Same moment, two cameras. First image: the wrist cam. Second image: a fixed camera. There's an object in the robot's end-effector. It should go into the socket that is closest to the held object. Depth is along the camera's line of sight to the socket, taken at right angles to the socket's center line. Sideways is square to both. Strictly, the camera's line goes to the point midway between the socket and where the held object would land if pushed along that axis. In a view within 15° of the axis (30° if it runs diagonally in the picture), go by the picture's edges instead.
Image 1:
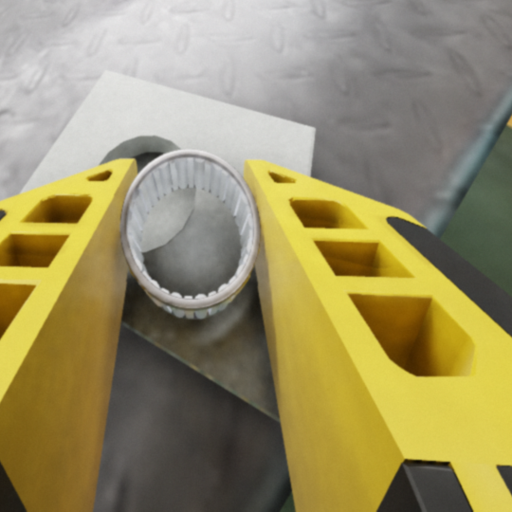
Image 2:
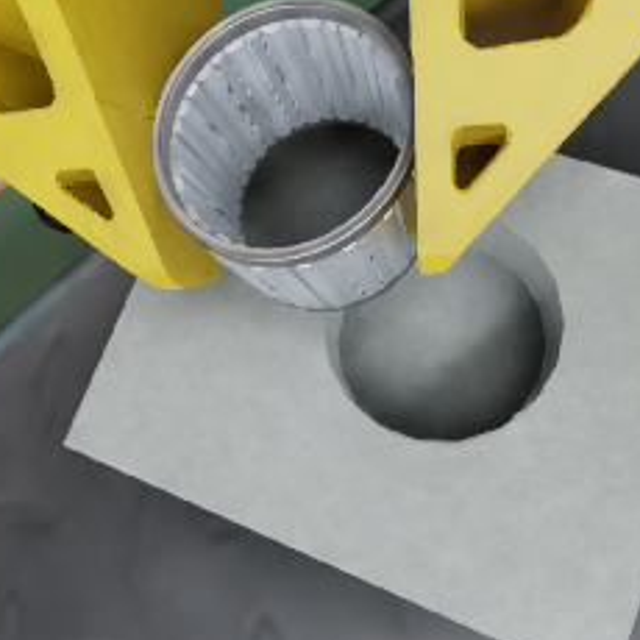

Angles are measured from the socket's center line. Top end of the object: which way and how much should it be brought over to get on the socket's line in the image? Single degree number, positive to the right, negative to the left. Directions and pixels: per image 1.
-3.7°

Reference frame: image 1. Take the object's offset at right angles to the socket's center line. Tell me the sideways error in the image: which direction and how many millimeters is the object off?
Right, 6 mm

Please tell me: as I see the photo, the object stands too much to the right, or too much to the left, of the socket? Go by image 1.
Too much to the right

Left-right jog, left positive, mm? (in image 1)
6 mm

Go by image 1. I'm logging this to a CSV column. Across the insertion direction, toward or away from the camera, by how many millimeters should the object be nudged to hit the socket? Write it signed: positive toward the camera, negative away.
-23

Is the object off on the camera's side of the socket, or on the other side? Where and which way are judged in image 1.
the camera's side

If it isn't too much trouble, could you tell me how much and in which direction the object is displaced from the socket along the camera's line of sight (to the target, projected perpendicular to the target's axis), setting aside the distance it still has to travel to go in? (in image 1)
23 mm toward the camera
